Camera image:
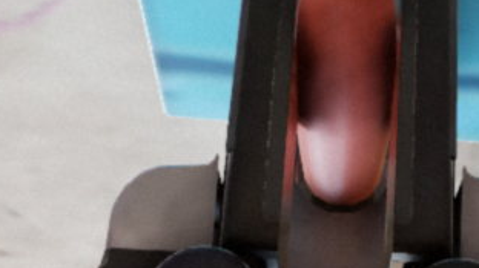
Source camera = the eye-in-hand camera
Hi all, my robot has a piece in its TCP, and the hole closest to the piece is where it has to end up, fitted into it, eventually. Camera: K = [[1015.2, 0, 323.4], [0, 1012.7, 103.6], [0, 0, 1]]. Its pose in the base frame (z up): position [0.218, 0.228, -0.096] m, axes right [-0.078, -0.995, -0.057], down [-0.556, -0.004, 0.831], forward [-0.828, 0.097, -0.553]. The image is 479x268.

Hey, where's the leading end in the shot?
(342, 177)
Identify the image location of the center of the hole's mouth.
(342, 170)
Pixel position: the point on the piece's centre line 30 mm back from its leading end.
(346, 65)
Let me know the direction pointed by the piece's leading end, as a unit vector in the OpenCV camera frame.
[0.00, 0.56, 0.83]
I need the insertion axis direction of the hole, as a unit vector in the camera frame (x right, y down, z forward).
[0.00, 0.55, 0.83]
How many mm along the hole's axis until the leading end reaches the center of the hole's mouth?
2.0 mm
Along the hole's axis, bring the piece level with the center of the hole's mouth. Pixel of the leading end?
(342, 184)
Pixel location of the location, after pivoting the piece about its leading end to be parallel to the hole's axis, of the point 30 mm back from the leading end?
(345, 65)
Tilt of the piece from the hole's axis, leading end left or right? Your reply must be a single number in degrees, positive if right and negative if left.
0
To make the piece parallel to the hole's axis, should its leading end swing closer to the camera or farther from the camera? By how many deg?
0°
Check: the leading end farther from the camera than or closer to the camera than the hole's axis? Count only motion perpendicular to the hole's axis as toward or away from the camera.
closer
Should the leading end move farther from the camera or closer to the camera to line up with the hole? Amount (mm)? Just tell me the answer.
farther, 2.4 mm
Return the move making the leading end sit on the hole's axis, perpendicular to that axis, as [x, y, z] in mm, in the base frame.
[0.0, 0.0, -2.4]
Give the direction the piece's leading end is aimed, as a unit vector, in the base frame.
[-1.00, 0.08, 0.00]
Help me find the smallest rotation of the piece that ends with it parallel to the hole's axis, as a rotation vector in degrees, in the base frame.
[0, 0, 0]
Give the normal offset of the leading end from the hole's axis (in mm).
2.4 mm
